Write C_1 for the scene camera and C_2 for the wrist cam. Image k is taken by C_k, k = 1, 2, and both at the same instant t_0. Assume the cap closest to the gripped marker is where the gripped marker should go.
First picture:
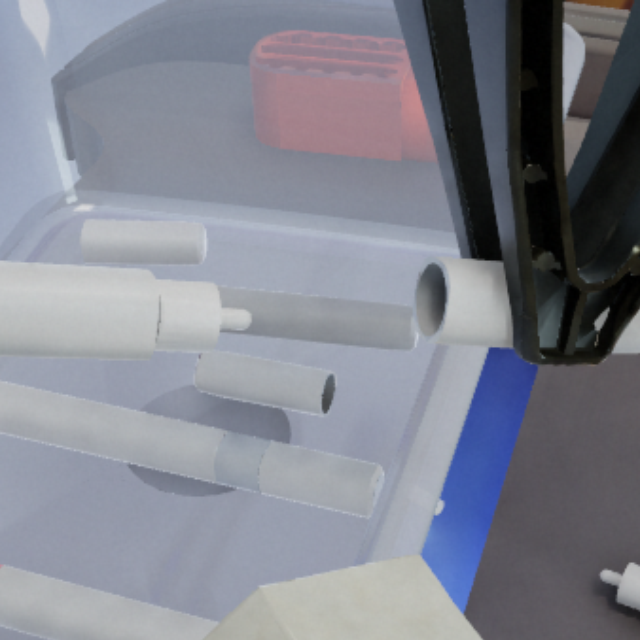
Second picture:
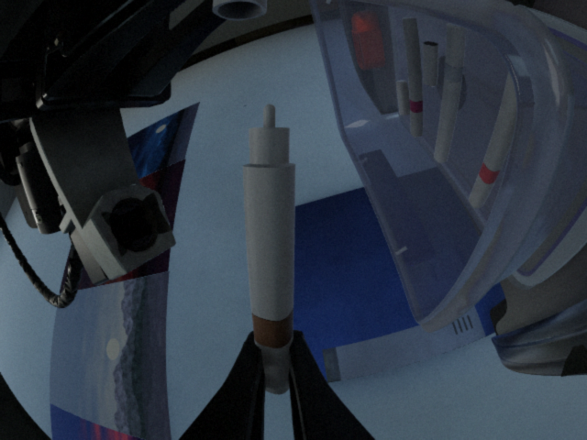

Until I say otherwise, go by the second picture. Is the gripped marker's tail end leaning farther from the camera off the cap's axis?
No

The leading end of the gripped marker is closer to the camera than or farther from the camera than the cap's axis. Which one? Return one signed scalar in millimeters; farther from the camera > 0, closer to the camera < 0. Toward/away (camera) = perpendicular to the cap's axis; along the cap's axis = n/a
+1

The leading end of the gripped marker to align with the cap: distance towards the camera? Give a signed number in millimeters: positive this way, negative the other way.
+1

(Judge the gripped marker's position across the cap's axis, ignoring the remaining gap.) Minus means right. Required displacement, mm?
8 mm

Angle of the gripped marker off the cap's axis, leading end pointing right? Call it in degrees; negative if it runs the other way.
+1
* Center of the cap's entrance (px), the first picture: (430, 299)
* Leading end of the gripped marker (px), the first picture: (251, 319)
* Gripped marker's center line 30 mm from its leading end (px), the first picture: (46, 310)
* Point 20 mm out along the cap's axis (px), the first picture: (304, 291)
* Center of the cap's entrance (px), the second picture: (239, 10)
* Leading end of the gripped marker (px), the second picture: (269, 103)
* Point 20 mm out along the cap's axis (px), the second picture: (237, 81)
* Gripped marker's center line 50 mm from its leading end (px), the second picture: (271, 280)
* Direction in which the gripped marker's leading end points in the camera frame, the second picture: [0.01, -0.95, -0.32]
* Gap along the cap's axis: 26 mm
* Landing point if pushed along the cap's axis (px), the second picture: (270, 12)
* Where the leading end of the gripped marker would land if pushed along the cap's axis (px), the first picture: (411, 329)
